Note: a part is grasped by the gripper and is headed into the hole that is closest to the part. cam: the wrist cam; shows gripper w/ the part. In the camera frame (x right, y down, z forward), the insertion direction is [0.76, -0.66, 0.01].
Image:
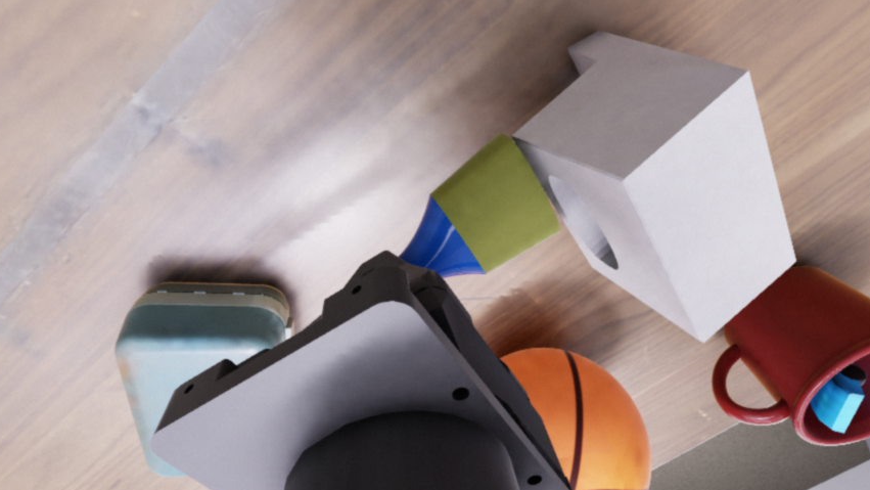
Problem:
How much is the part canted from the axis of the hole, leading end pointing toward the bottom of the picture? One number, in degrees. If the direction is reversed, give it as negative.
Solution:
5
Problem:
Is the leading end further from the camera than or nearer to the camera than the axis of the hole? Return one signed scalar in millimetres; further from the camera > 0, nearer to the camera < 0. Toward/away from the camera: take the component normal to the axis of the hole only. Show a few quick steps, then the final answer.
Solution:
Leading end at (530, 184), hole at (584, 224)
Gap along the axis ≈ 4.5 mm
Pushed straight in, it lands at (538, 177)
Its miss has a component of 2.2 px further from the camera
Scale that way ≈ 0.63 px/mm
Offset = 2.2 / 0.63 = 3.5 mm
=> 3.5
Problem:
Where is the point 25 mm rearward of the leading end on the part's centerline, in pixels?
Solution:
(483, 218)
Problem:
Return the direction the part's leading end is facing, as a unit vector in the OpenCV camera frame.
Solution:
[0.81, -0.59, 0.01]
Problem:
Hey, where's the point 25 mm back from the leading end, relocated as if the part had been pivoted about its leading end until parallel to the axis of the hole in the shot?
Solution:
(486, 222)
